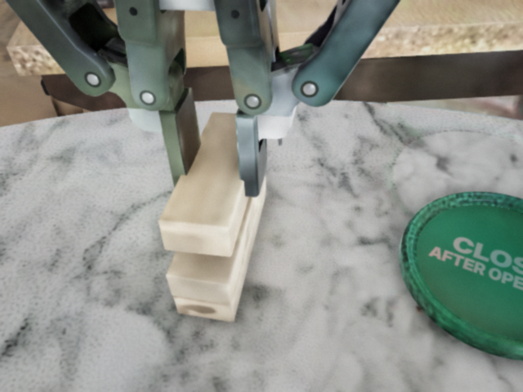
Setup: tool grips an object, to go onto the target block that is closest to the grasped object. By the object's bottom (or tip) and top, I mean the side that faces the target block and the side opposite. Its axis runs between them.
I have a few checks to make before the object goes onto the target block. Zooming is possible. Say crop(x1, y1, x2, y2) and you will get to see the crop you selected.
crop(70, 40, 320, 290)
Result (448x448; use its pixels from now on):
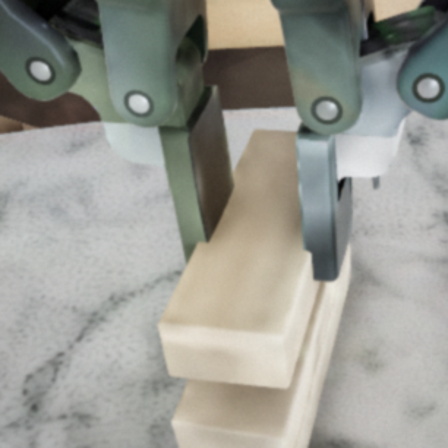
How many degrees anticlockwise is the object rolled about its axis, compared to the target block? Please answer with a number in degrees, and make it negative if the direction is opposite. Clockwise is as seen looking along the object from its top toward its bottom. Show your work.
Across its bottom, its midline runs from (219, 262) to (324, 271)
Matched to the target block, that would run from (220, 261) to (323, 272)
So it's rolled about 1° anticlockwise
Final answer: 1
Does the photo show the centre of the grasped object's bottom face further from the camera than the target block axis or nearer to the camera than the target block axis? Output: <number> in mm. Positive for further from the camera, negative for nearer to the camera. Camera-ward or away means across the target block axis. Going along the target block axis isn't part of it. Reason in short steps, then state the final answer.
Bottom at (271, 266), target block at (269, 300)
Gap along the axis ≈ 11.0 mm
Pushed straight on, it lands at (275, 298)
Its miss has a component of 1.7 px further from the camera
Scale that way ≈ 3.07 px/mm
Offset = 1.7 / 3.07 = 0.6 mm
Final answer: 0.6
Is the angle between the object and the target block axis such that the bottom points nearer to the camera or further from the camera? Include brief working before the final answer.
Bottom at (271, 266)
10 mm back along its center line: (267, 232)
If it were straight, that would be at (267, 236)
The difference has a component of 3.9 px further from the camera
At about 3.07 px/mm, that's 3.9 / 3.07 = 1.3 mm
Its top leans asin(1.3 / 10) = 7° that way, so its bottom points nearer to the camera
Final answer: Nearer
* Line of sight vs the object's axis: 52°
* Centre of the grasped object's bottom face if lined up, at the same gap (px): (265, 269)
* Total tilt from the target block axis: 7°
